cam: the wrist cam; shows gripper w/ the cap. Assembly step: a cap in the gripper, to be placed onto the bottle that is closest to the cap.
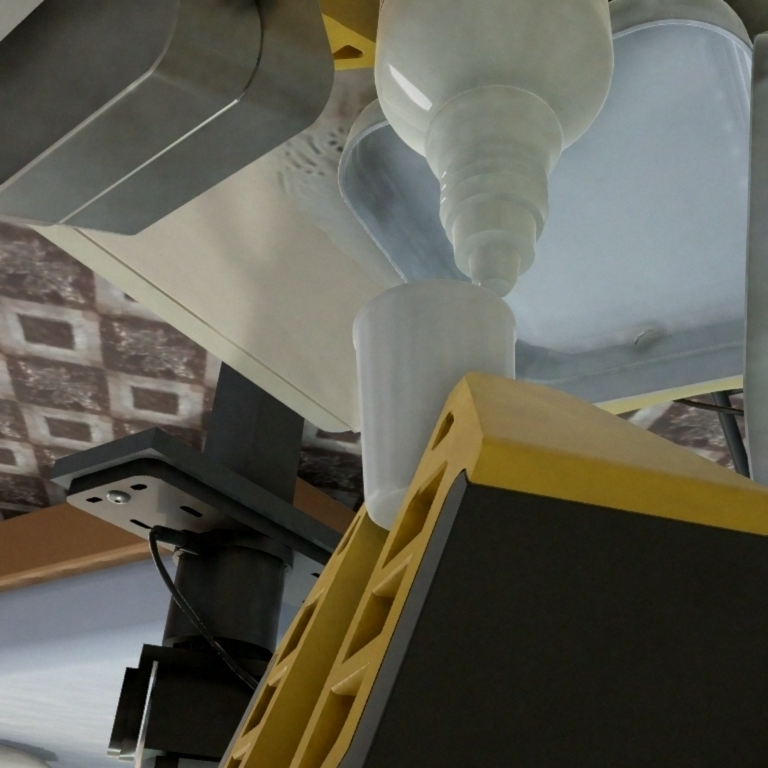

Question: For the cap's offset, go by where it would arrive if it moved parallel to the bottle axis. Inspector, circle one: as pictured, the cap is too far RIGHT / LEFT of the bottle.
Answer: Left
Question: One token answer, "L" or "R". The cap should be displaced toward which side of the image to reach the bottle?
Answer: R
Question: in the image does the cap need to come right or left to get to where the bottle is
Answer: right
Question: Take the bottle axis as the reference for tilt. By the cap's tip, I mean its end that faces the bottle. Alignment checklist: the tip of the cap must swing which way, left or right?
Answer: right
